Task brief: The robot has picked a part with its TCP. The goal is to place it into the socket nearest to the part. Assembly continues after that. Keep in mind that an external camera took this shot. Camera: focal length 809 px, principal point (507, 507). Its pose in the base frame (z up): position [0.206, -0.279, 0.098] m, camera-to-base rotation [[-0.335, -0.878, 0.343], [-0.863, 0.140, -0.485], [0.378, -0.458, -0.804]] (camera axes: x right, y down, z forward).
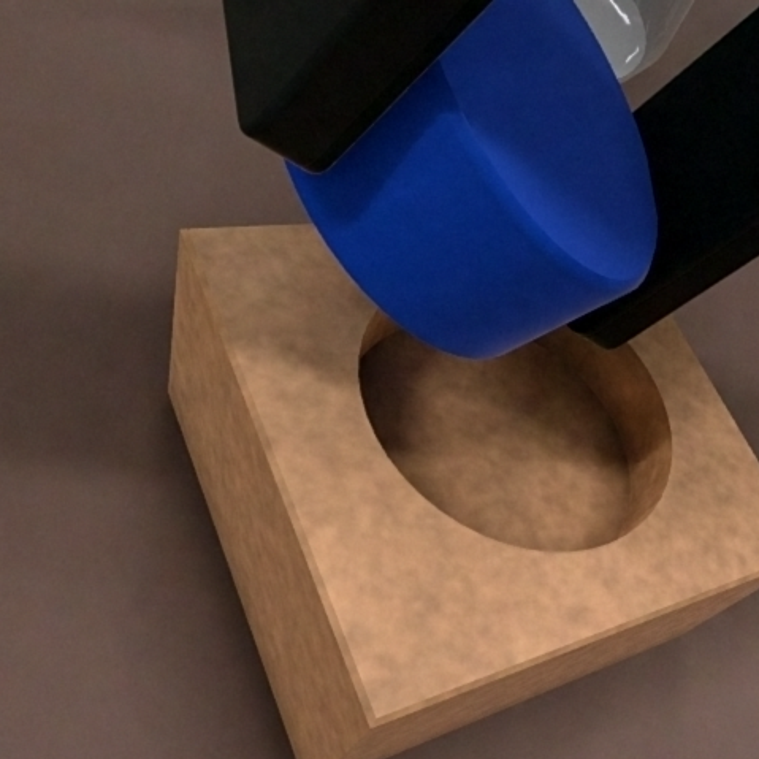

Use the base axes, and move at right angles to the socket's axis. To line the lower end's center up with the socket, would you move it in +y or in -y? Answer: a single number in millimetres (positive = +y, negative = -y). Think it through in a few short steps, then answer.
Move right ≈ 20.2 mm, along [-0.64, -0.77, 0.00]
Move away from the camera ≈ -8.0 mm, along [0.77, -0.64, 0.00]
y: 20.2 × -0.77 + -8.0 × -0.64 = -10.4 mm
Answer: -10.4

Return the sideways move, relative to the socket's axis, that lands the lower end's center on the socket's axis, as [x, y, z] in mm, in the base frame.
[-19.1, -10.3, 0.0]

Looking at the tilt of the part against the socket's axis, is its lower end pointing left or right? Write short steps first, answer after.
Lower end at (425, 186)
10 mm back along its center line: (497, 135)
If it were straight, that would be at (456, 104)
The difference has a component of 49.6 px right
At about 10.76 px/mm, that's 49.6 / 10.76 = 4.6 mm
Its rear end leans asin(4.6 / 10) = 27° that way, so its lower end points left
Answer: Left

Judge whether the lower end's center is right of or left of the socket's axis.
Left

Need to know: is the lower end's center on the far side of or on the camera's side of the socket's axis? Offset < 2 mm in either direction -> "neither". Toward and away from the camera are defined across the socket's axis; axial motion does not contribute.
Far side

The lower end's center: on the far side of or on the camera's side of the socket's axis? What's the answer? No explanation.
Far side

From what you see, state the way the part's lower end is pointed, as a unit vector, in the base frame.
[0.23, 0.41, -0.88]

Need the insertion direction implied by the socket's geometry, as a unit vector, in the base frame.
[0.00, 0.00, -1.00]

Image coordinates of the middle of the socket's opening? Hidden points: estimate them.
(525, 397)

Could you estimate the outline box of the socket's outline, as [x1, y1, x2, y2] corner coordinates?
[358, 267, 671, 551]

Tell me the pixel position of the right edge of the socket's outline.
(669, 476)

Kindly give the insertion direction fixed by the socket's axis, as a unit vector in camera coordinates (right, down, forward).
[-0.38, 0.46, 0.80]

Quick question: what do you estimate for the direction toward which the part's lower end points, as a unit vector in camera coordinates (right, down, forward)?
[-0.76, 0.26, 0.59]

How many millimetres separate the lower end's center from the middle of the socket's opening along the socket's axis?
12.1 mm

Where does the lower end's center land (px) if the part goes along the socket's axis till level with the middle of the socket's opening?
(394, 267)

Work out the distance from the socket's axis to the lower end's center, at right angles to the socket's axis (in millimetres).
21.7
